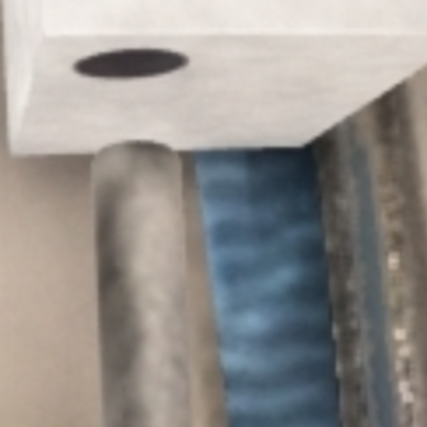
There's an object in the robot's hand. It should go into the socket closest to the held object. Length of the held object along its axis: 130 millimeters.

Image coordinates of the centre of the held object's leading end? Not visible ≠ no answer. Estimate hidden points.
(134, 148)
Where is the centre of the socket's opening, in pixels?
(130, 64)
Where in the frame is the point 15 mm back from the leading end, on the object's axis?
(142, 277)
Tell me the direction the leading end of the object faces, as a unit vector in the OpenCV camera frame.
[-0.06, -0.99, 0.11]
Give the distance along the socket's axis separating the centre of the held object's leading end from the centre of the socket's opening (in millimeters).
7.6 mm
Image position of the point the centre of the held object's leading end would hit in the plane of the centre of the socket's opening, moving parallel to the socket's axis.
(130, 83)
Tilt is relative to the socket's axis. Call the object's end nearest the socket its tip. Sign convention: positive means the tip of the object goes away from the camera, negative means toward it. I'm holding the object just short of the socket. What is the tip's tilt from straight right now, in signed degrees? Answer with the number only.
5
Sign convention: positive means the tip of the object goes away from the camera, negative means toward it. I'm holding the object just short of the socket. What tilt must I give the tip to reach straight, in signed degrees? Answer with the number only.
-5
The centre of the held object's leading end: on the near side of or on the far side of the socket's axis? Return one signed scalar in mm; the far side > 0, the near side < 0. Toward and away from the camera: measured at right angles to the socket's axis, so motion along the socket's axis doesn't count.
8.2
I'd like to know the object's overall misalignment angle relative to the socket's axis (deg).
5 degrees
